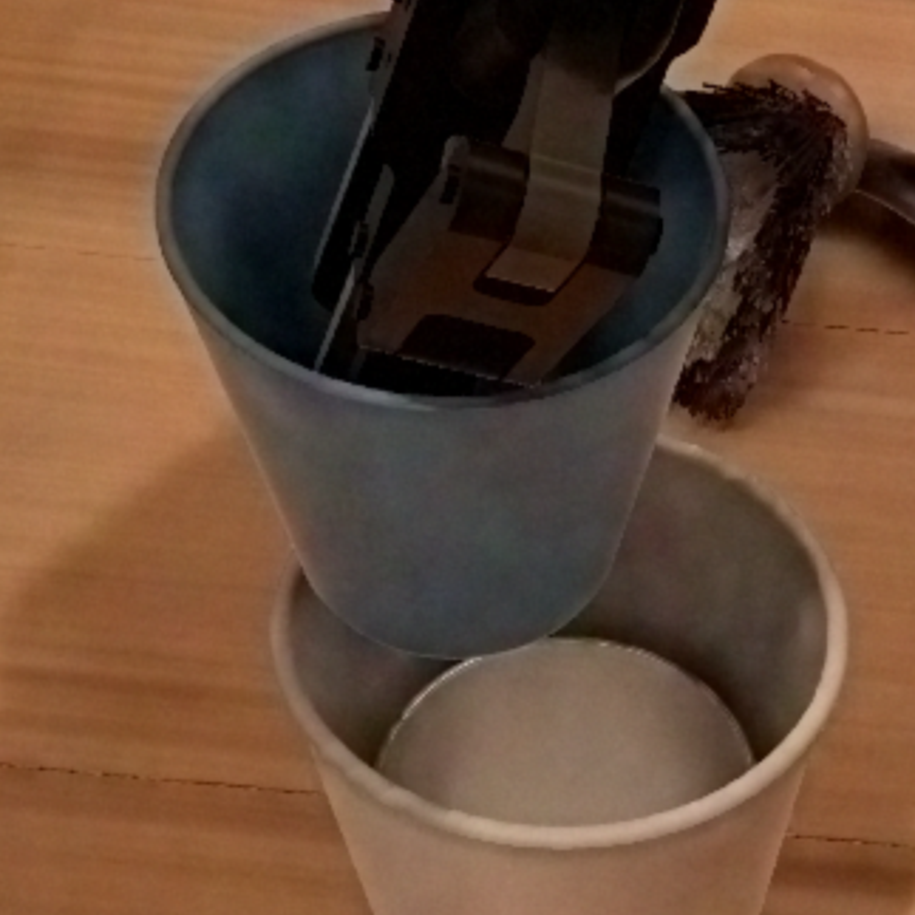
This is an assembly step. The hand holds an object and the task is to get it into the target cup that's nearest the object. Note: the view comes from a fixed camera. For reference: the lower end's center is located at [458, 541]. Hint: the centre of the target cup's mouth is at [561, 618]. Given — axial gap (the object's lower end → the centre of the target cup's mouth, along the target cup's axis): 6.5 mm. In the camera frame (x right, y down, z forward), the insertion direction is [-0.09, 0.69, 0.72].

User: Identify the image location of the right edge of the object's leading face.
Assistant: [614, 537]

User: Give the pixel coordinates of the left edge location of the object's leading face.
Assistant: [301, 544]

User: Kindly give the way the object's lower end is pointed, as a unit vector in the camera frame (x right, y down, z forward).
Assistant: [-0.10, 0.65, 0.75]

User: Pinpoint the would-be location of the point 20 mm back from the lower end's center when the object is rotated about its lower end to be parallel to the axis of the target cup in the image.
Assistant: [455, 456]

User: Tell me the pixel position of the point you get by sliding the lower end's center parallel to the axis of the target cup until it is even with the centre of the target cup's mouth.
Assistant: [460, 567]

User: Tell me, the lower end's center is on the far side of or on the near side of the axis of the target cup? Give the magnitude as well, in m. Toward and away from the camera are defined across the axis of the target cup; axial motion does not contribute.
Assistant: 0.012 m to the far side

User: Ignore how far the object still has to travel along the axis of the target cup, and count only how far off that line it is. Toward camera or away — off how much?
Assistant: 12 mm away from the camera.

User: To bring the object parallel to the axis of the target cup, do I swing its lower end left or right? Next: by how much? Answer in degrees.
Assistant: 0°

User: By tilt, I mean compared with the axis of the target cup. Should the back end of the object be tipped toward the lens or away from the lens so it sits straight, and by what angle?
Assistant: Away from the lens, 3°

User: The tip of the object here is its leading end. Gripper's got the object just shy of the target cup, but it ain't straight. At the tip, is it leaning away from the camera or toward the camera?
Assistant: Away
